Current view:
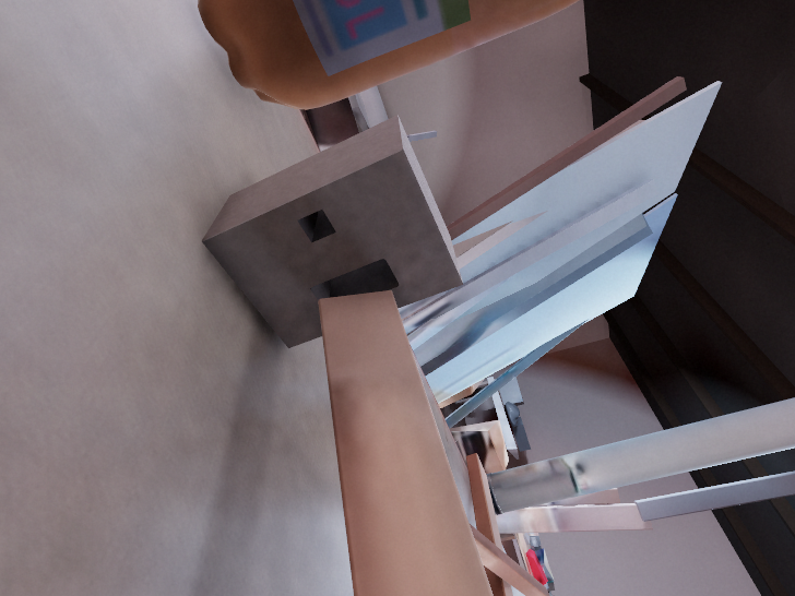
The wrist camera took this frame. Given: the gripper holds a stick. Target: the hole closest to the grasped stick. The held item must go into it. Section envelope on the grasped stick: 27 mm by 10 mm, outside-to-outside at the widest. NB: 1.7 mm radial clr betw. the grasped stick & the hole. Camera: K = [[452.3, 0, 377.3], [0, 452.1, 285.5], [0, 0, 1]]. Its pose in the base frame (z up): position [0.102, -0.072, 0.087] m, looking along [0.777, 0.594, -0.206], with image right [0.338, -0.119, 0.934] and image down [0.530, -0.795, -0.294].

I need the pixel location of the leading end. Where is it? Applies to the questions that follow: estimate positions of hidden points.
[356, 305]

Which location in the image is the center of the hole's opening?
[354, 286]

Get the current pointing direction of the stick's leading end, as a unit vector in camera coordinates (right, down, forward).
[-0.18, -0.60, 0.78]

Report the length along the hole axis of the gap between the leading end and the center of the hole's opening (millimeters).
4 mm

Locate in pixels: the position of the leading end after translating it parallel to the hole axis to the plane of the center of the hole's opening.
[356, 297]

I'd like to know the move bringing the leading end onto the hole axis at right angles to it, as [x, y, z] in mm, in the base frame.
[-4.7, 1.5, 1.3]

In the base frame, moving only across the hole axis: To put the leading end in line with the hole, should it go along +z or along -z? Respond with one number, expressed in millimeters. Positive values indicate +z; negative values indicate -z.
1

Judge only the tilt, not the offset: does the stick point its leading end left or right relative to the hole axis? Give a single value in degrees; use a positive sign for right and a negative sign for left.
-10

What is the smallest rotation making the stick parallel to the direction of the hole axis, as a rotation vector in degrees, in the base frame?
[8, -3, -5]

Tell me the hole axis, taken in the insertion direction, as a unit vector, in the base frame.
[0.31, 0.95, 0.00]

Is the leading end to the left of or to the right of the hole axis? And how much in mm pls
Right, 1 mm

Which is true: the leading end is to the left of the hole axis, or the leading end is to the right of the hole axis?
Right

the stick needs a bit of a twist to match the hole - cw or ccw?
ccw

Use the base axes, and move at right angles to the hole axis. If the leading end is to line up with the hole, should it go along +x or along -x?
-x

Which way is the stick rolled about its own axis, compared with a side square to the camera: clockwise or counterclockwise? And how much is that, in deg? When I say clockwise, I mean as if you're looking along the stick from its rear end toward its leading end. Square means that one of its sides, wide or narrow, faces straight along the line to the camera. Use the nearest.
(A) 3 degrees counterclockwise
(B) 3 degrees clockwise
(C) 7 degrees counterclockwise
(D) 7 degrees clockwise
D

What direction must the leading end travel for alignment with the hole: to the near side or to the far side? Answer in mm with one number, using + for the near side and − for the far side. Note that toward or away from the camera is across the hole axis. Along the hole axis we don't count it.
5

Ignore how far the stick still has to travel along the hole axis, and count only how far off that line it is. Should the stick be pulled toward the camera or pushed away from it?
pulled
